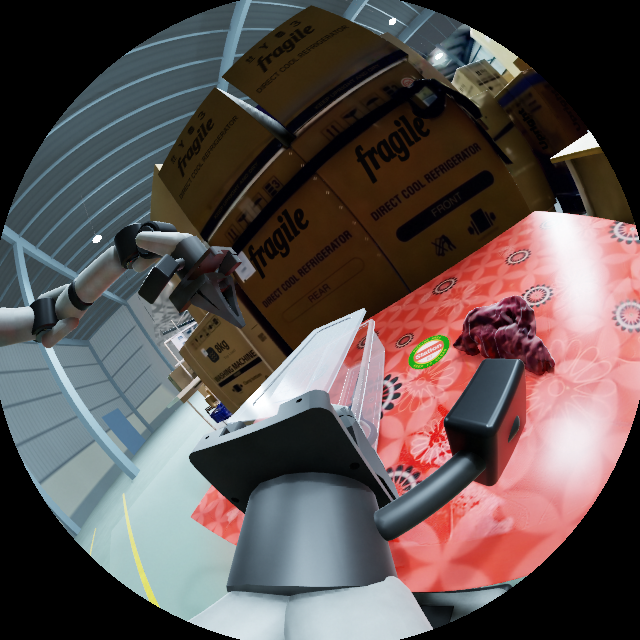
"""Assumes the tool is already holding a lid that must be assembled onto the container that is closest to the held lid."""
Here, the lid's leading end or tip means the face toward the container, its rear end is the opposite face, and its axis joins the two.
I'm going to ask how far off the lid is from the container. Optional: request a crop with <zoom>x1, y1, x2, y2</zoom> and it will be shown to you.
<zoom>180, 210, 460, 490</zoom>
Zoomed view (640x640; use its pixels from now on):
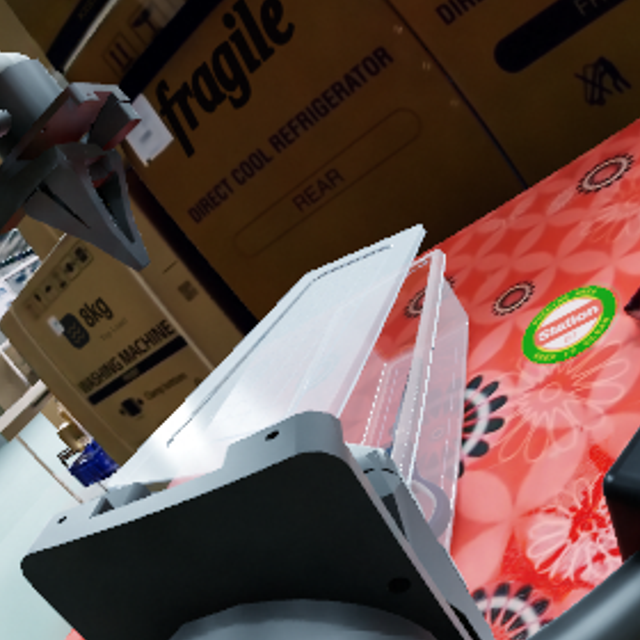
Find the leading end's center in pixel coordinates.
x=310, y=332
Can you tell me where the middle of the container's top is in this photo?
x=350, y=378
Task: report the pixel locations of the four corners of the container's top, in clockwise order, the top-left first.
x=336, y=309, x=440, y=245, x=385, y=540, x=203, y=575
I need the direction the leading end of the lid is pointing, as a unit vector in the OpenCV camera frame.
[0.47, 0.87, 0.14]
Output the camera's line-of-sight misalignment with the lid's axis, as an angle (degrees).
74.4°
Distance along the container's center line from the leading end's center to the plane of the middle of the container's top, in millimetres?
40.8 mm
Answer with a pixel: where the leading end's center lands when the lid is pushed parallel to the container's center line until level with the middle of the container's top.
x=350, y=378
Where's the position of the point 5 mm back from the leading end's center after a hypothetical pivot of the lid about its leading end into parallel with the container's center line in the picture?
x=304, y=326
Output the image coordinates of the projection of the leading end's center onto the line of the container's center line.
x=310, y=332
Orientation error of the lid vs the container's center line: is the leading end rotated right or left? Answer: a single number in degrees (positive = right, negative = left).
-10.8
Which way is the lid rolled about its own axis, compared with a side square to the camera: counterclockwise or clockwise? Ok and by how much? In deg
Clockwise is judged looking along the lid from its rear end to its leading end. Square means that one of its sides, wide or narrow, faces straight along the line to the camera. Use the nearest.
Clockwise, 30.6°
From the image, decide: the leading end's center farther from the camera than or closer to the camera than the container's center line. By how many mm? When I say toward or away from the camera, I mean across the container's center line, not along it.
Unclear from this view: somewhere between 13.0 mm closer and 3.0 mm farther. I'd look again from closer, or from another side.
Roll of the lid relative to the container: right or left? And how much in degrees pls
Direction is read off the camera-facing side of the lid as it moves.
Right, 0.7°
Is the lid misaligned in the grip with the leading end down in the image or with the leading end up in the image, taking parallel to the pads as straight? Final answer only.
Down
